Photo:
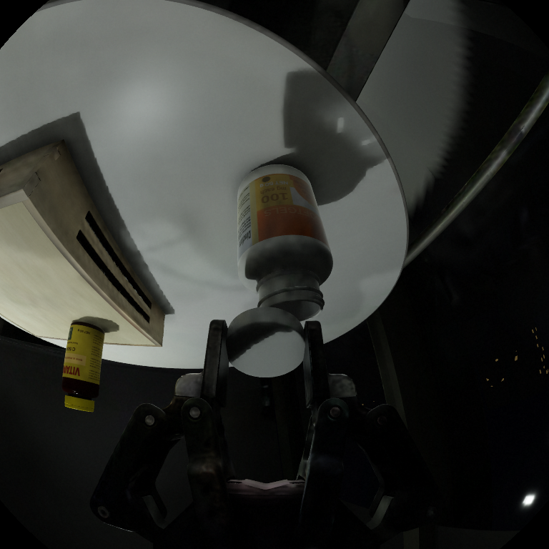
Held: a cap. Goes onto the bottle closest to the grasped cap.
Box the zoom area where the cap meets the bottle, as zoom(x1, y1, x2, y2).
zoom(170, 240, 350, 420)
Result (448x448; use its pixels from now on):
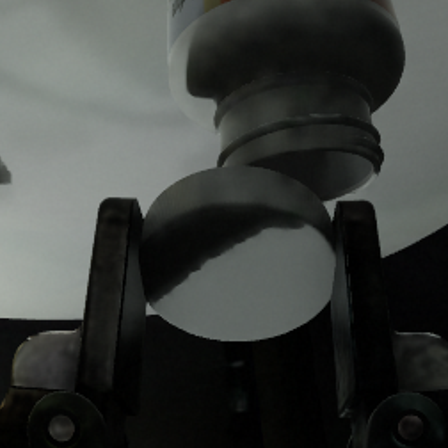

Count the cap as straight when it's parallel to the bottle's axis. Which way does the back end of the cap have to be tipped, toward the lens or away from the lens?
Away from the lens

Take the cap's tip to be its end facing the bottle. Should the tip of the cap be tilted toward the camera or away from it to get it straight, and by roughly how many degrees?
Toward the camera, 31°

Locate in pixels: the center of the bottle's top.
(302, 182)

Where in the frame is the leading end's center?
(237, 243)

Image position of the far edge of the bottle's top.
(302, 208)

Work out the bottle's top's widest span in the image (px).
159 px

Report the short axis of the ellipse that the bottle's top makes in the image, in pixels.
58 px

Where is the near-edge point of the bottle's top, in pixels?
(304, 149)

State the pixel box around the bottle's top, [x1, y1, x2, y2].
[223, 148, 381, 209]

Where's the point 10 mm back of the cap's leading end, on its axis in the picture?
(237, 277)

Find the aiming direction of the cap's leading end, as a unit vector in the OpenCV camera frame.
[-0.03, -0.47, 0.88]

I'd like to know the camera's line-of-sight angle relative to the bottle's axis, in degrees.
69°

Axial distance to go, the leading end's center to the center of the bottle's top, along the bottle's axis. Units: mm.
13 mm

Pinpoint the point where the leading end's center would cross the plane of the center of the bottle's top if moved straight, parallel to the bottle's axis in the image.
(232, 187)

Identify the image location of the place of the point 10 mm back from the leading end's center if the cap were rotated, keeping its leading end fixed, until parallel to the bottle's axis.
(241, 289)
